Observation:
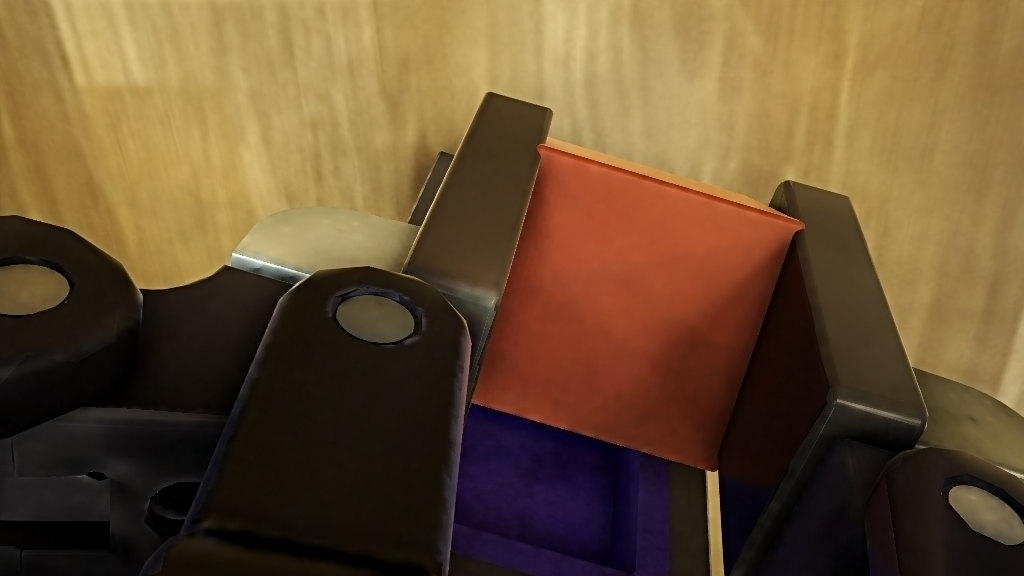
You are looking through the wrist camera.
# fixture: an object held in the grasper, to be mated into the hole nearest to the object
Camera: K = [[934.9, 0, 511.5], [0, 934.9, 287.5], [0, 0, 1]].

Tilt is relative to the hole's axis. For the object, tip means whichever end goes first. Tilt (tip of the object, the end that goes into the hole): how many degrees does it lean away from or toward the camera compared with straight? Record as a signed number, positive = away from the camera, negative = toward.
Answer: -22.9°

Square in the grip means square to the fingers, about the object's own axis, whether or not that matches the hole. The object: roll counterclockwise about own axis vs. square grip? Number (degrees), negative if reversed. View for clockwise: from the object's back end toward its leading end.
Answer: 0.6

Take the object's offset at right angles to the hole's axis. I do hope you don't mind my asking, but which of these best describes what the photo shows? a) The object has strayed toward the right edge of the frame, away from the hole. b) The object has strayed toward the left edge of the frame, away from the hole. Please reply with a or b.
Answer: a

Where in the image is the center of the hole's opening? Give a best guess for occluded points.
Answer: [513, 433]

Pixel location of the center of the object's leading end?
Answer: [584, 397]

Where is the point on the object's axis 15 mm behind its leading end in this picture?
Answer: [626, 266]

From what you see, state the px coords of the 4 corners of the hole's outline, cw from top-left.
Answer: [416, 320], [642, 386], [635, 575], [350, 493]

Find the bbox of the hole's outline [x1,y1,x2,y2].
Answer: [350, 320, 642, 575]

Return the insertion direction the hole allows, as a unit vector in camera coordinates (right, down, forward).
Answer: [-0.25, 0.79, 0.57]

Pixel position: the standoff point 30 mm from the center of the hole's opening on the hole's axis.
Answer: [592, 215]

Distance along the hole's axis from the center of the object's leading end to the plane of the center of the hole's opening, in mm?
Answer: 9 mm

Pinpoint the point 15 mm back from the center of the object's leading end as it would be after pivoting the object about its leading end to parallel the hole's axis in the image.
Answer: [628, 288]

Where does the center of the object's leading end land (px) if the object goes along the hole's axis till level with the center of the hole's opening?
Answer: [561, 453]

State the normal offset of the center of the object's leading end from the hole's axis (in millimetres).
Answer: 6 mm
